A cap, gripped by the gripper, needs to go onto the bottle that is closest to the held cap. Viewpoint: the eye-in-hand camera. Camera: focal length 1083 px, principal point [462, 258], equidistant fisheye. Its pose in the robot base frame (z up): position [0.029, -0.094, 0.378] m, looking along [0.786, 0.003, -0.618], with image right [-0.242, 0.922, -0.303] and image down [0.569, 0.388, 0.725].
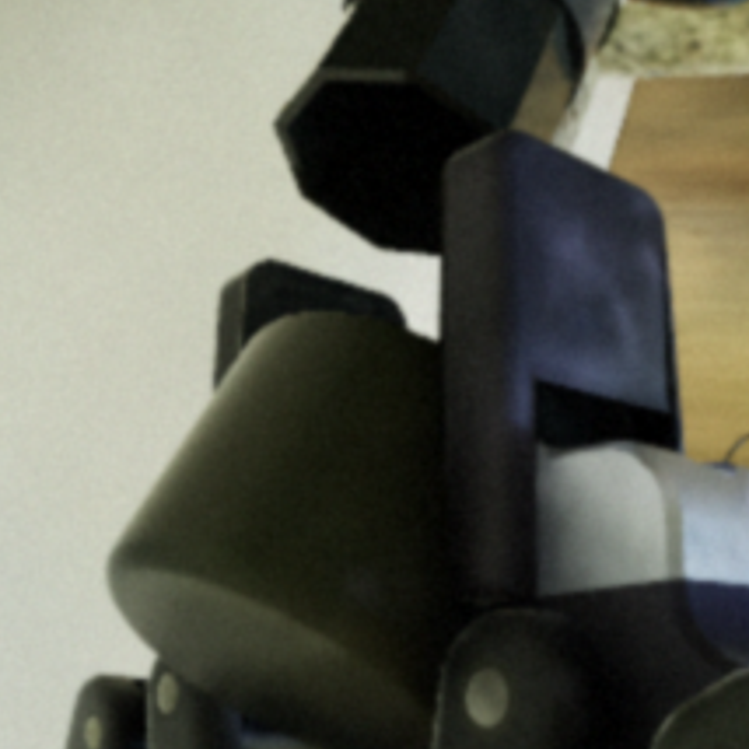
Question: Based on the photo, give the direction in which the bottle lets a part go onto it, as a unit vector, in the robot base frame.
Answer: [0.00, 0.00, -1.00]
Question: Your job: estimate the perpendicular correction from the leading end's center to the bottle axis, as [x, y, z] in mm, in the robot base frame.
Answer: [-6.9, -10.5, 0.0]
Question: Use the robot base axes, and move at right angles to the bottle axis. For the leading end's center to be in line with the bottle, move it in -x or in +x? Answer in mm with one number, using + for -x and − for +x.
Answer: +7
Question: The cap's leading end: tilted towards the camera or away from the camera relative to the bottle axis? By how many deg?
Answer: Away, 3.5°
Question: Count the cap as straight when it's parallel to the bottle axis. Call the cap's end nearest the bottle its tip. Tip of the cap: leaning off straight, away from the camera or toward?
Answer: Away
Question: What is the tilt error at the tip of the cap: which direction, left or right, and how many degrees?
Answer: Right, 4.9°
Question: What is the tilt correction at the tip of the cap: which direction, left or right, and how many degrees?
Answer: Left, 4.9°
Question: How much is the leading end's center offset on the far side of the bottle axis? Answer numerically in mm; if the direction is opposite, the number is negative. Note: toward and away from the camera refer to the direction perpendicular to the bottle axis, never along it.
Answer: +6
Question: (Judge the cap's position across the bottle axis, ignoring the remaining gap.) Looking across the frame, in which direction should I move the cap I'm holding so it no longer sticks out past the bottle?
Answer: To the left.
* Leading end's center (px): [398, 438]
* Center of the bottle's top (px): [395, 168]
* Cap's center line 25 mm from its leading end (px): [275, 669]
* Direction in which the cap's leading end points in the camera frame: [0.36, -0.65, 0.67]
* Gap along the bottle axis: 24 mm
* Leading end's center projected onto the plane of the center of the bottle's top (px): [475, 249]
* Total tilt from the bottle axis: 6.0°
